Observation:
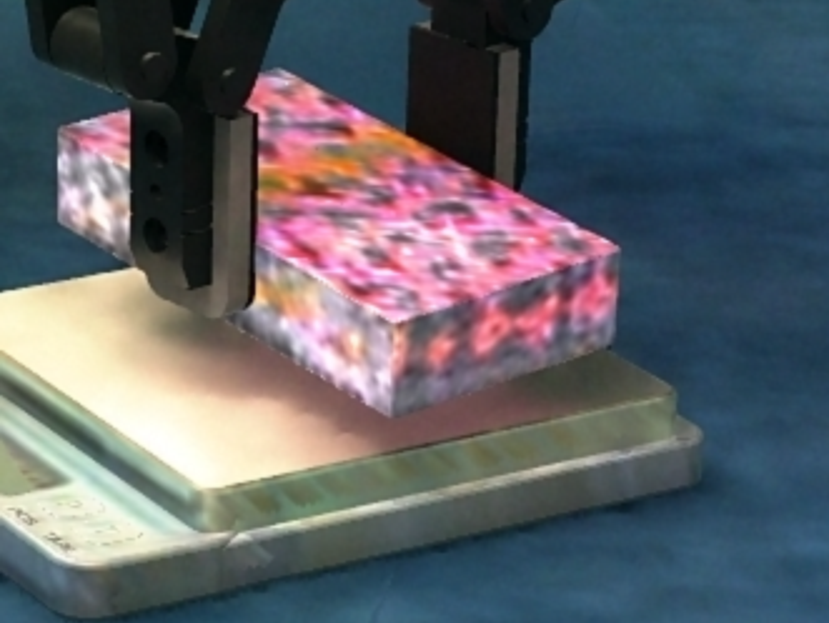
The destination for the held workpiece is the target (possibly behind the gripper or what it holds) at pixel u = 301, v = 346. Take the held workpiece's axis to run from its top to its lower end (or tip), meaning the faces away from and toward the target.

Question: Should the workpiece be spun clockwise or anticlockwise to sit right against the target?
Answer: clockwise

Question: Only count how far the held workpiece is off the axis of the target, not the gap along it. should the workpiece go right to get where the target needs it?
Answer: no

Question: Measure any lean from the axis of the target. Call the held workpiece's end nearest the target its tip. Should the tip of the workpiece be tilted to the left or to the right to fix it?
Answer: The tip should be tilted to the right.

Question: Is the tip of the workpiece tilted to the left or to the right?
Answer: The tip is tilted to the left.

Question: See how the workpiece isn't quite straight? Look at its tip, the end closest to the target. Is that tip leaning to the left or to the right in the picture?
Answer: Left

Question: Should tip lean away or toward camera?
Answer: toward

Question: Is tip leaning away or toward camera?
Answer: away

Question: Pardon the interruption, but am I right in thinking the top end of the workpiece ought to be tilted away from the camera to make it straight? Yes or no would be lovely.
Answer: Yes
